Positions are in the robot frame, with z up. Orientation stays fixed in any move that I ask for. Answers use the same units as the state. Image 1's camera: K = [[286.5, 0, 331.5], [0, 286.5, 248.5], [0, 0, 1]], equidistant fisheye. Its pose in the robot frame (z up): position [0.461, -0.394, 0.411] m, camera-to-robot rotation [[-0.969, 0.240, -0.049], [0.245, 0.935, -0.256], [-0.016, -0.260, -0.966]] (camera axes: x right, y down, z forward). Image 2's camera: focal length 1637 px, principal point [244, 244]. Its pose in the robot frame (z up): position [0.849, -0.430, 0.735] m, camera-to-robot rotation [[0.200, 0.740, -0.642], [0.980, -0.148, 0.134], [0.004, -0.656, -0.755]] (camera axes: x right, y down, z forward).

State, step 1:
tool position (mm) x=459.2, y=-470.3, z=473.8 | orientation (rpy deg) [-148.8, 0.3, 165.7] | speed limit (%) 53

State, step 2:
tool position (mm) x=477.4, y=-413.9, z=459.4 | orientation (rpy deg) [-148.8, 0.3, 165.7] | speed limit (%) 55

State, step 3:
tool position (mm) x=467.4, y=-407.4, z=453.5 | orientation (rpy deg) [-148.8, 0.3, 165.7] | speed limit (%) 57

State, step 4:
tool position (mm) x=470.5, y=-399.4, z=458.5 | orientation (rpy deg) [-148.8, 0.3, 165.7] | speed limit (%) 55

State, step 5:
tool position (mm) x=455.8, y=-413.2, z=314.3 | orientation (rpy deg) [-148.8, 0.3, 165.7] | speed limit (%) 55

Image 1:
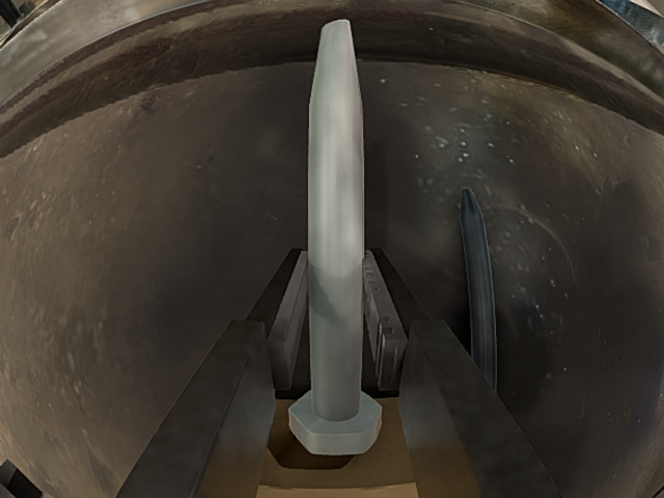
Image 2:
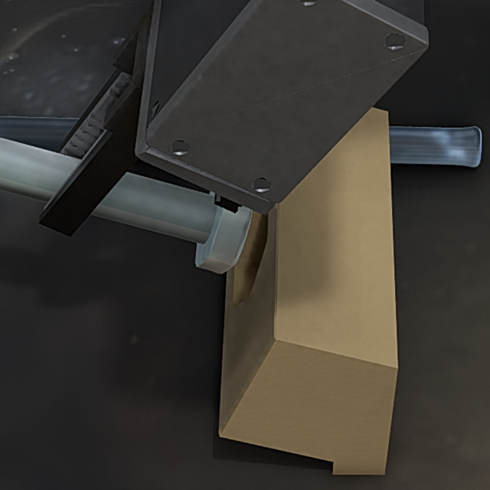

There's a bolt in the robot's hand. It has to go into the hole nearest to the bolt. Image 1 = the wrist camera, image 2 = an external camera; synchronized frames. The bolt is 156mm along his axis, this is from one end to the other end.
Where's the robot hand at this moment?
x=455.8, y=-413.2, z=314.3
